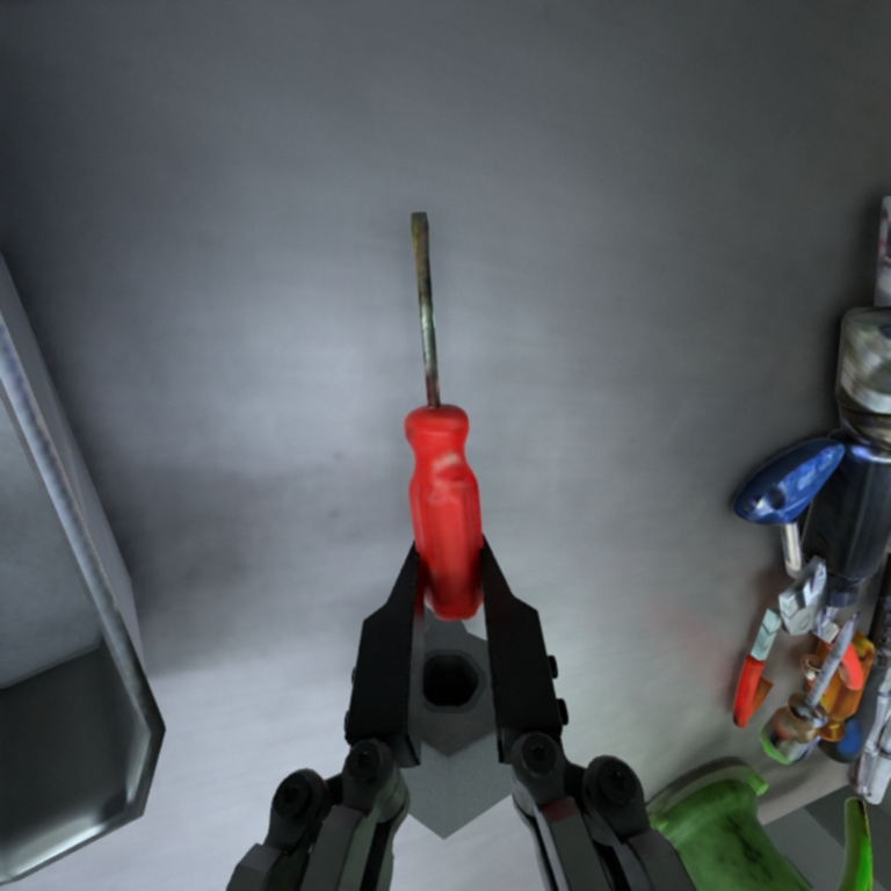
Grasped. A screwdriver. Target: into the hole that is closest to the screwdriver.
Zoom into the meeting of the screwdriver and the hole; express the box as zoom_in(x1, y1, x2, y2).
zoom_in(110, 400, 590, 880)
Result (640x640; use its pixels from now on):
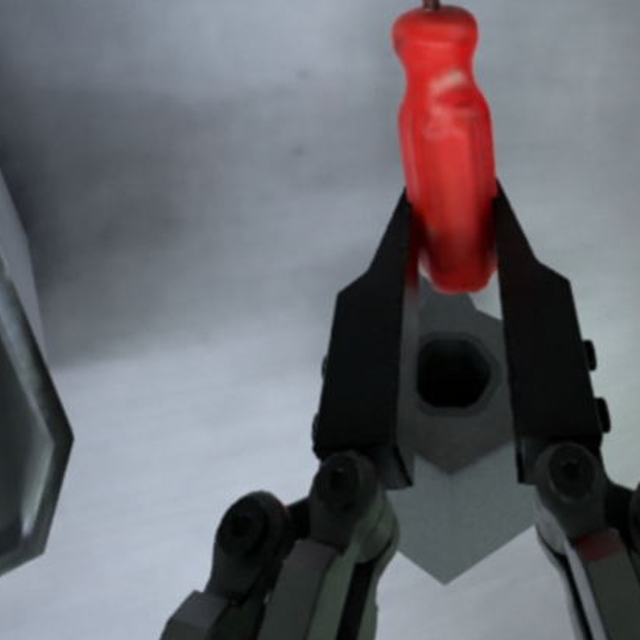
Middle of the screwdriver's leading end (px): [461, 275]
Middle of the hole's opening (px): [450, 370]
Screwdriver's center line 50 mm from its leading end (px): [441, 90]
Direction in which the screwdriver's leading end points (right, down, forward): [0.10, 0.94, 0.32]
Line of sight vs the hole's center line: 41 degrees
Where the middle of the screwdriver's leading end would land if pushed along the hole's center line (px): [456, 369]
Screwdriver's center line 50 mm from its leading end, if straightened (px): [470, 89]

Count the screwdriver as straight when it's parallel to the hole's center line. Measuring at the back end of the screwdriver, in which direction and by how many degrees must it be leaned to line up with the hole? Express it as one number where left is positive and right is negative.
-7°

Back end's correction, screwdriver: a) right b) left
a
